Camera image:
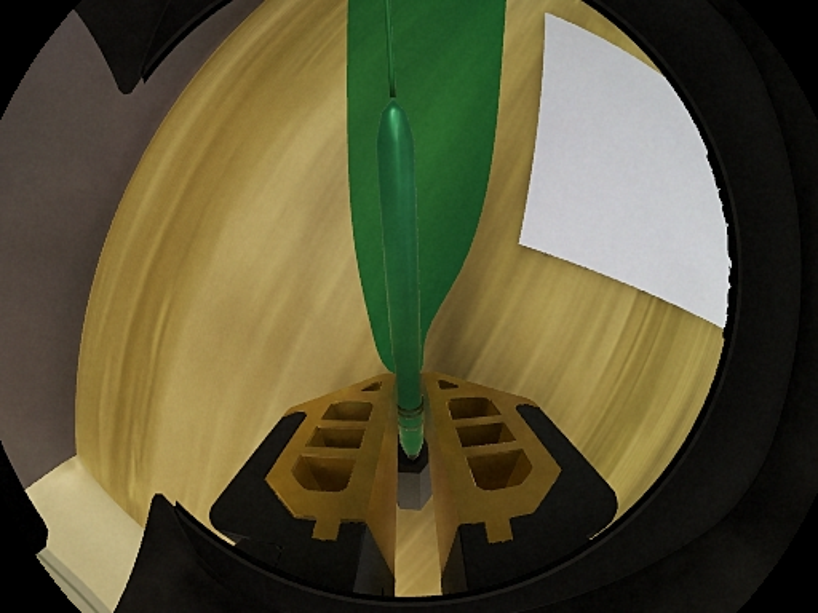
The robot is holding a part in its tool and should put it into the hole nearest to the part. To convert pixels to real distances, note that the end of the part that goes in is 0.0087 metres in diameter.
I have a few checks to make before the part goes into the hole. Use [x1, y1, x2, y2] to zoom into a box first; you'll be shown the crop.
[300, 370, 460, 530]
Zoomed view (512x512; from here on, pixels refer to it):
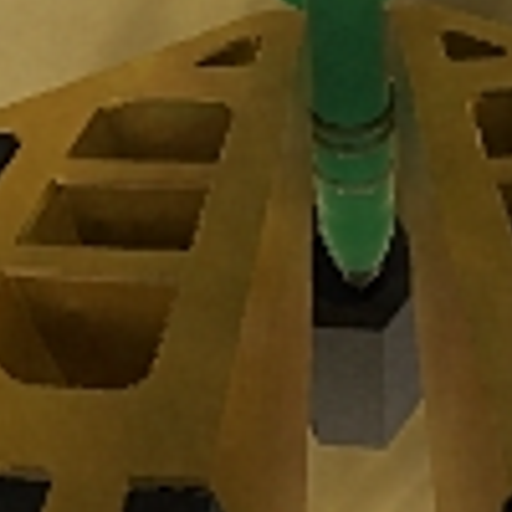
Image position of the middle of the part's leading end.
[360, 282]
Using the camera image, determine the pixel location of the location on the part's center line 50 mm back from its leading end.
[345, 35]
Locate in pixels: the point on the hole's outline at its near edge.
[349, 306]
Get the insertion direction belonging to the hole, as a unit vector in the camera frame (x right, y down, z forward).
[0.04, 0.83, 0.56]
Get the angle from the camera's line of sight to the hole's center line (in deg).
29 degrees
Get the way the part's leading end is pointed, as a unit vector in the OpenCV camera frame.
[0.04, 0.83, 0.56]
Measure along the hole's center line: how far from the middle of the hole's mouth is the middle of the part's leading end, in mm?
1 mm
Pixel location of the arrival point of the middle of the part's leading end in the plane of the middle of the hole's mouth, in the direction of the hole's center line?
[361, 286]
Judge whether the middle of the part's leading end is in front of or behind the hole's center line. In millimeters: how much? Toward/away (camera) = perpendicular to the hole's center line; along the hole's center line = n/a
in front, 3 mm
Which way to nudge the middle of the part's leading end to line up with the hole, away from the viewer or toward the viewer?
away
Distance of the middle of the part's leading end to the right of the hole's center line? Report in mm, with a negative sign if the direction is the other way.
2
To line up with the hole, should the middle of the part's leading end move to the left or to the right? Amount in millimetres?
left, 2 mm
